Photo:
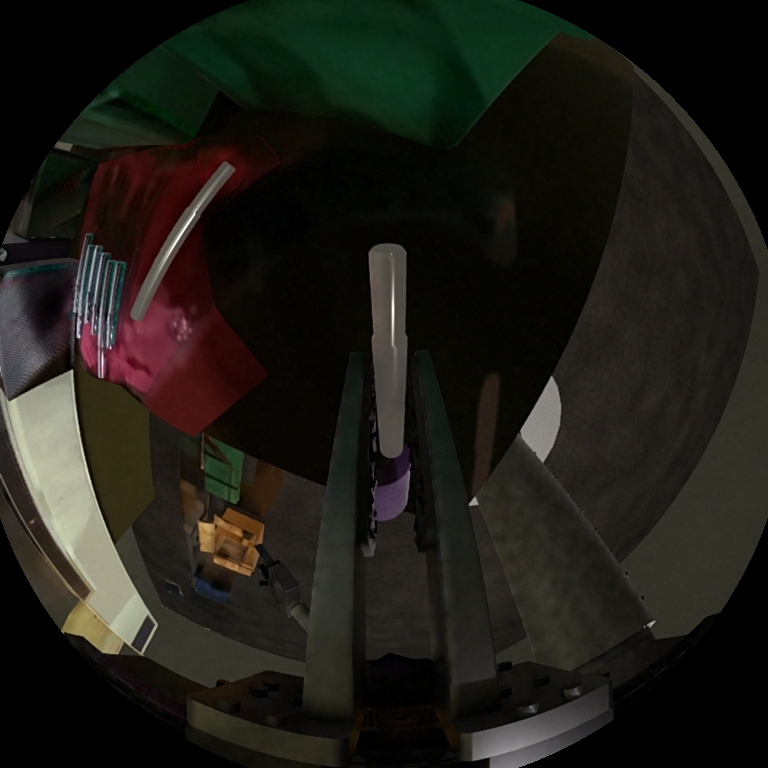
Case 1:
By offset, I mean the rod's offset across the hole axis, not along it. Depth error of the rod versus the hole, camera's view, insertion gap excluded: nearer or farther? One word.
farther
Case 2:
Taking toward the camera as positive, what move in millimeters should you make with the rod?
3 mm
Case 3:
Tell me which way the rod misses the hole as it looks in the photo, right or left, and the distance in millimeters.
Right, 6 millimeters
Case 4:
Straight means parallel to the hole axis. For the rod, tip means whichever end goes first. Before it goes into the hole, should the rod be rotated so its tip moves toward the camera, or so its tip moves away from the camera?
It should be rotated so its tip moves toward the camera.
